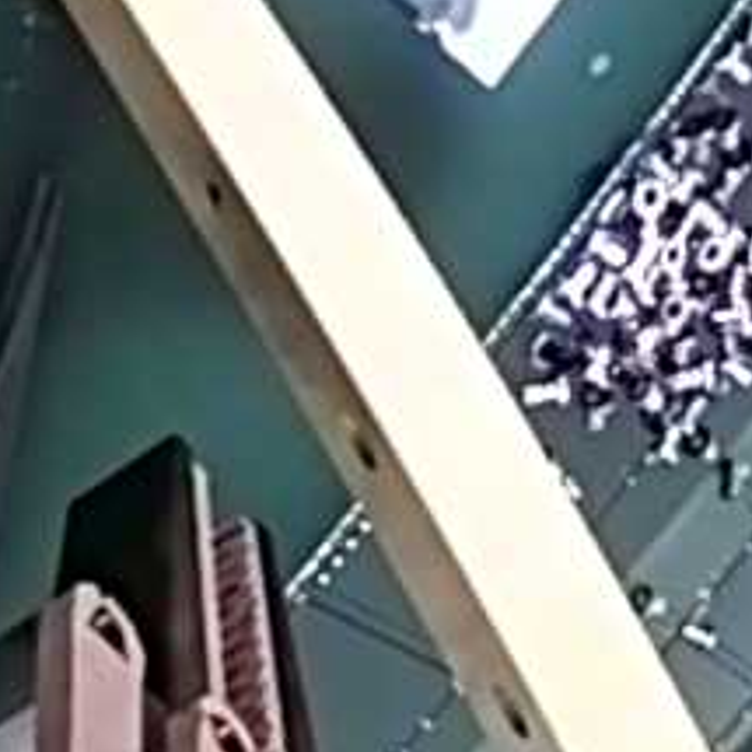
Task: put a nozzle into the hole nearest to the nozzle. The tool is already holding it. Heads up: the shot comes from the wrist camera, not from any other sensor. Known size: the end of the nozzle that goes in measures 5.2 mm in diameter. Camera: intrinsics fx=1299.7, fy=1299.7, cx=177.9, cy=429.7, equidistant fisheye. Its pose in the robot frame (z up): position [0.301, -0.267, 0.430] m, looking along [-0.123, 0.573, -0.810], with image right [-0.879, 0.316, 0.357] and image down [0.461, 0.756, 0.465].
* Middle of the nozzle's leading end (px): [210, 525]
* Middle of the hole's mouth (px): [359, 442]
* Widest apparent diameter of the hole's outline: 66 px
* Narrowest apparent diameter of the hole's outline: 16 px
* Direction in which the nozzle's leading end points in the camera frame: [0.94, -0.33, 0.03]
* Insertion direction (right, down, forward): [0.88, -0.46, 0.12]
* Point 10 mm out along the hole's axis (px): [298, 475]
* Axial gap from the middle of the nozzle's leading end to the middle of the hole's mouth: 23.7 mm
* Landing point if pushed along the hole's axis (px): [350, 449]
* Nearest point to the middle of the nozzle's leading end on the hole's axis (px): [214, 521]

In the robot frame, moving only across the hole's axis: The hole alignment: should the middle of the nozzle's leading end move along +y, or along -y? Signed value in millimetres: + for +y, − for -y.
-4.6

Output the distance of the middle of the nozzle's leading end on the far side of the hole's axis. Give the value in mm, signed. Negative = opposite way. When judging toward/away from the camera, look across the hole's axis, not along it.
6.8

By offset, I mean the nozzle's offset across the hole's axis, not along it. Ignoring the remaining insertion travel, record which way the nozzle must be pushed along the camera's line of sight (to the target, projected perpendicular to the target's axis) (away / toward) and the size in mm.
Toward, 6.8 mm

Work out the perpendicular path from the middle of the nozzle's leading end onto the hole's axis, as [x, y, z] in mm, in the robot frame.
[0.0, -4.6, 5.1]

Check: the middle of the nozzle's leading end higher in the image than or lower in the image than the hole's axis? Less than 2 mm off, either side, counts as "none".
none

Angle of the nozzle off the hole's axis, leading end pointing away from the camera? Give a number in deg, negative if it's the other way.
-4.6

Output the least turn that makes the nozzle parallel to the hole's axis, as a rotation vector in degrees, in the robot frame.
[0, -9, 4]

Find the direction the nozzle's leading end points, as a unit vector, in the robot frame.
[-0.99, 0.06, 0.16]

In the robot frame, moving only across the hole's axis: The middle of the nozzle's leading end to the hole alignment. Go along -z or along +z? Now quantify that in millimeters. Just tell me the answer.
5.1 mm +z
